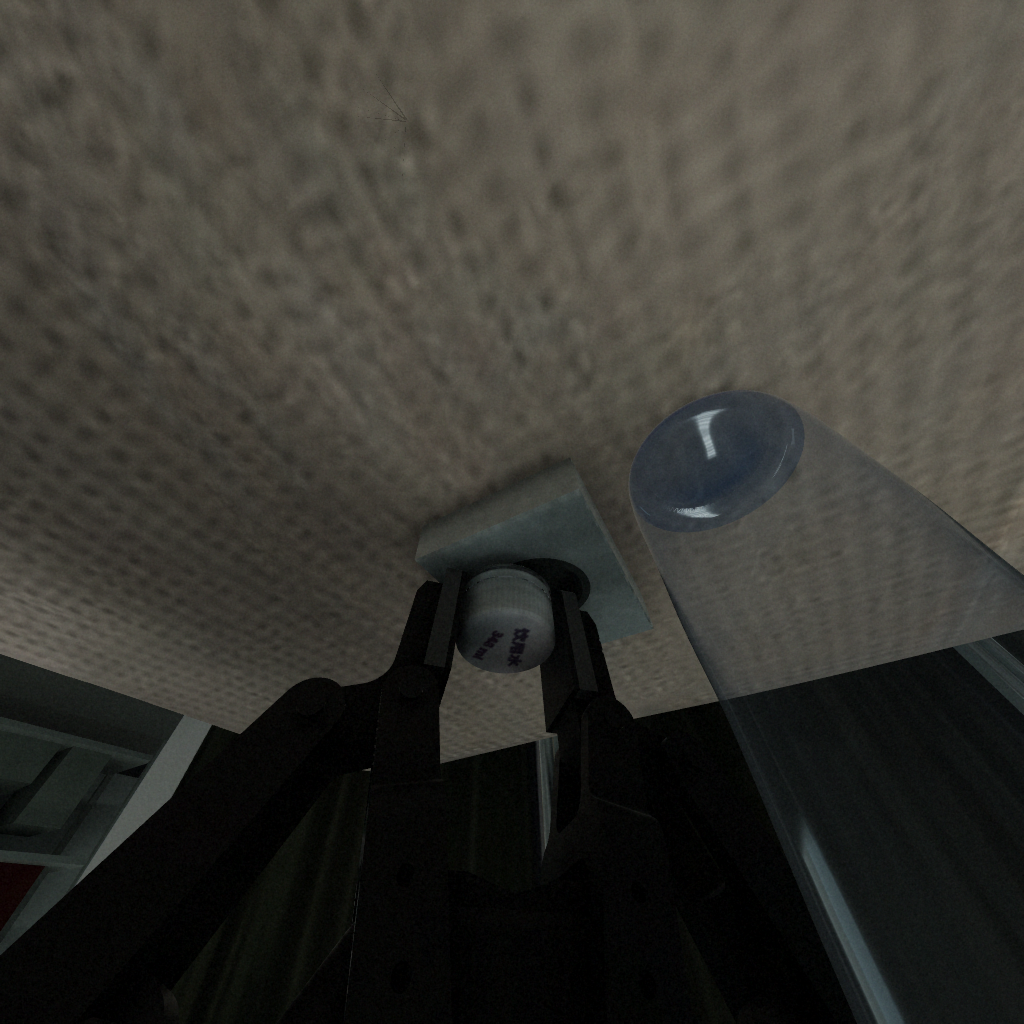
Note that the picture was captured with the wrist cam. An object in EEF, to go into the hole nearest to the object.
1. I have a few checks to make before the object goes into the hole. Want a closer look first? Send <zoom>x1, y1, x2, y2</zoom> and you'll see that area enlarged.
<zoom>330, 470, 620, 760</zoom>
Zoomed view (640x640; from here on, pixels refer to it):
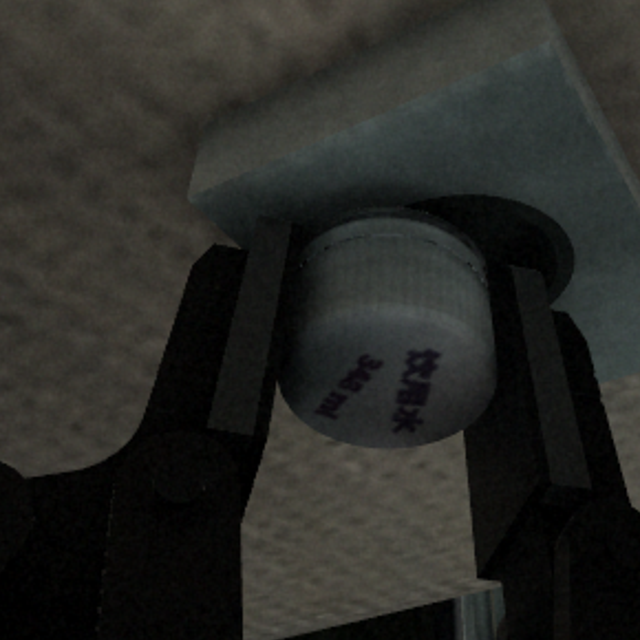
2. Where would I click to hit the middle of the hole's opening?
(459, 272)
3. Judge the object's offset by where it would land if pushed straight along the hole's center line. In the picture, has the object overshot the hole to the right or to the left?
It has overshot to the left.
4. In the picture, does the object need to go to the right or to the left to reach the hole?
It needs to go to the right.
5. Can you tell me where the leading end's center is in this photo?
(386, 282)
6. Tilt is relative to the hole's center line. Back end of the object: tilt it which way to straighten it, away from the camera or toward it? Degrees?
Away from the camera, 7°
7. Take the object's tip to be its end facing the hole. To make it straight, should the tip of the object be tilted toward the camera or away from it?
The tip should be tilted 7° toward the camera.
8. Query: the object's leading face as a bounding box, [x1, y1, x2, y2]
[285, 206, 487, 349]
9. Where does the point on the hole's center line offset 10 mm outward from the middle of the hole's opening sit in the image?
(465, 323)
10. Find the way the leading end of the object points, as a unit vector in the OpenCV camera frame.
[0.00, -0.54, 0.84]
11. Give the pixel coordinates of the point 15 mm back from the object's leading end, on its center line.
(385, 362)
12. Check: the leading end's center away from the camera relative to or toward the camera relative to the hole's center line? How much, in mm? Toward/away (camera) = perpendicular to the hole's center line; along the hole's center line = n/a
Toward, 9.1 mm
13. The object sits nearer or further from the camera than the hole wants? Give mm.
Nearer, 9.1 mm.
